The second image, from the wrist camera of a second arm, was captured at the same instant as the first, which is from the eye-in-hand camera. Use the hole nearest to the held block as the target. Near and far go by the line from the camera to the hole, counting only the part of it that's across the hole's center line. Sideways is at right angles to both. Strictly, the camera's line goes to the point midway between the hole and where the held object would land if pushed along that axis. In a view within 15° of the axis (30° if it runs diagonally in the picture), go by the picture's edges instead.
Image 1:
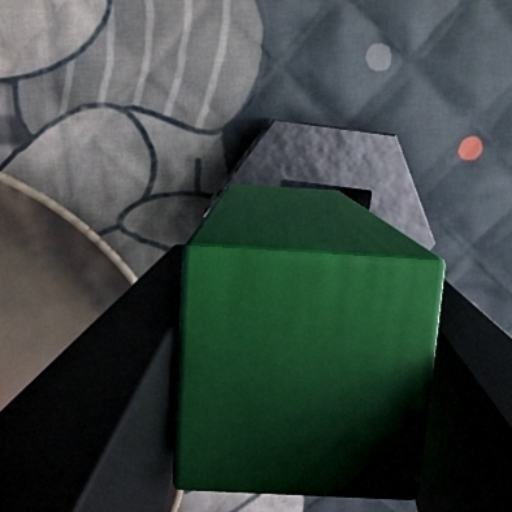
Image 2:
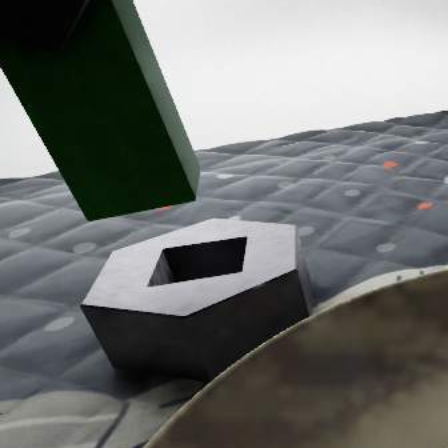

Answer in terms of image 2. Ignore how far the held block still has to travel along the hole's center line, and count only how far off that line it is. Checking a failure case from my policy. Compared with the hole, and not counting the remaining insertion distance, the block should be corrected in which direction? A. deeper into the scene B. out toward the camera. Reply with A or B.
A
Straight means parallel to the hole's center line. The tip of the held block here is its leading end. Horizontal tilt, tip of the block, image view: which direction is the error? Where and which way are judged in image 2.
Right
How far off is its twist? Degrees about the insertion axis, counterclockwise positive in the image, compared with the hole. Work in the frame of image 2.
+3
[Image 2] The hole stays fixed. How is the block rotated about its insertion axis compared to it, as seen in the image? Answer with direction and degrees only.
counterclockwise 3 degrees
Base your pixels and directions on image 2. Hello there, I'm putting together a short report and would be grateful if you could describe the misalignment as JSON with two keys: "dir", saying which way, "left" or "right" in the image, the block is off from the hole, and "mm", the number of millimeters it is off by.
{"dir": "left", "mm": 7.0}
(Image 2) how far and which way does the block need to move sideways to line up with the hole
7.0 mm right
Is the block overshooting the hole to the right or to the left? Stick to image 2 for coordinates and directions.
left
